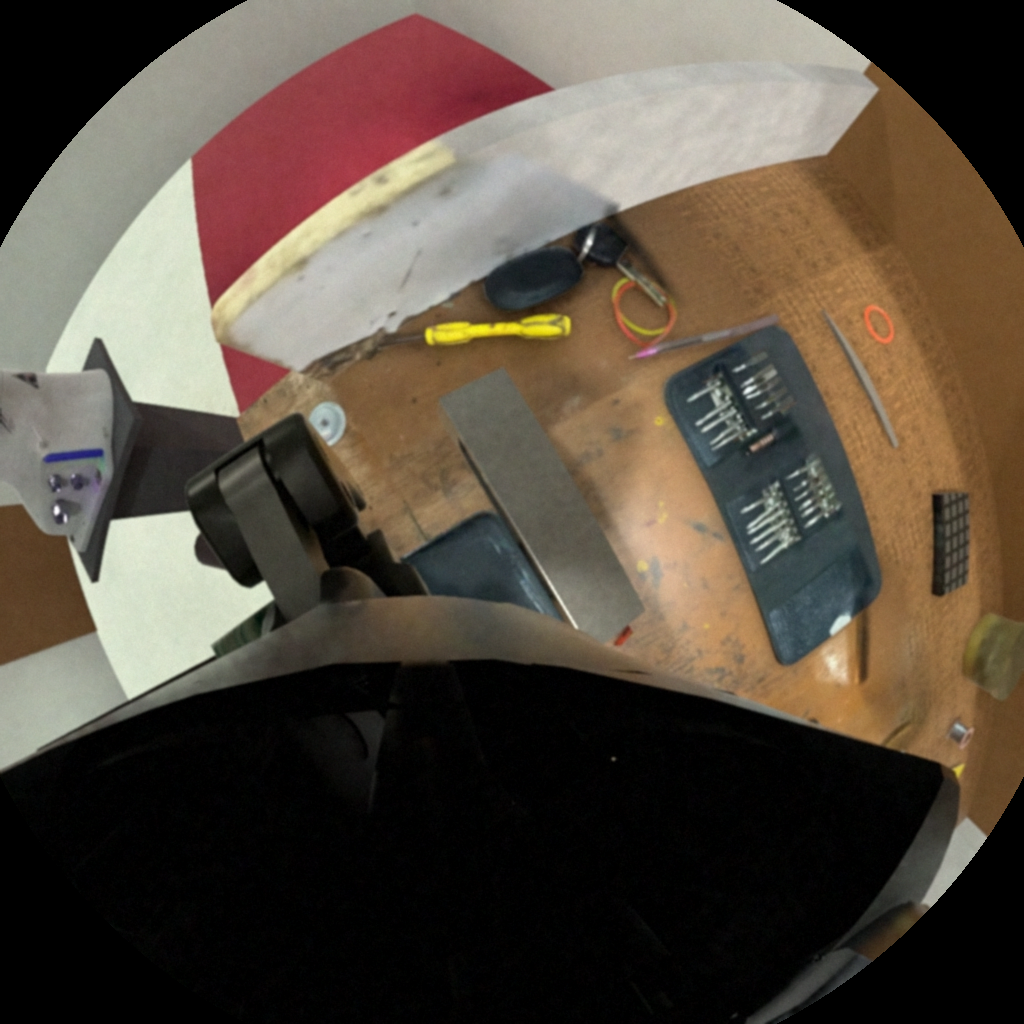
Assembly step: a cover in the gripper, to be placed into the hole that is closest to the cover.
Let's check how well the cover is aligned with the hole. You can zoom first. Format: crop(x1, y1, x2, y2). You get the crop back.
crop(380, 370, 790, 780)
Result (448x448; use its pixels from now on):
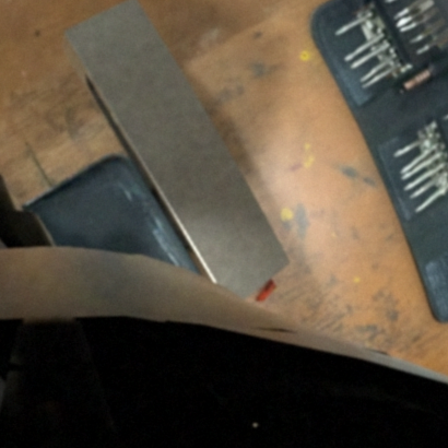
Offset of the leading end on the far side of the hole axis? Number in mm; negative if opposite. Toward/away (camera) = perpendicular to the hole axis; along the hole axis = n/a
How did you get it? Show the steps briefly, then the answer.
Leading end at [173, 232], hole at [137, 165]
Gap along the axis ≈ 3.6 mm
Pushed straight in, it lands at [181, 227]
Its miss has a component of 3.2 px nearer to the camera
Scale that way ≈ 0.58 px/mm
Offset = 3.2 / 0.58 = 5.5 mm
=> -5.5
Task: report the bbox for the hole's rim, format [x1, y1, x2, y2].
[86, 76, 194, 253]
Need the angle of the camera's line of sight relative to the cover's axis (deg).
78
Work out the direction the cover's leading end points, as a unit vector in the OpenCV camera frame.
[0.83, -0.51, 0.25]
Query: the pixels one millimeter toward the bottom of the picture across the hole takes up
2.4
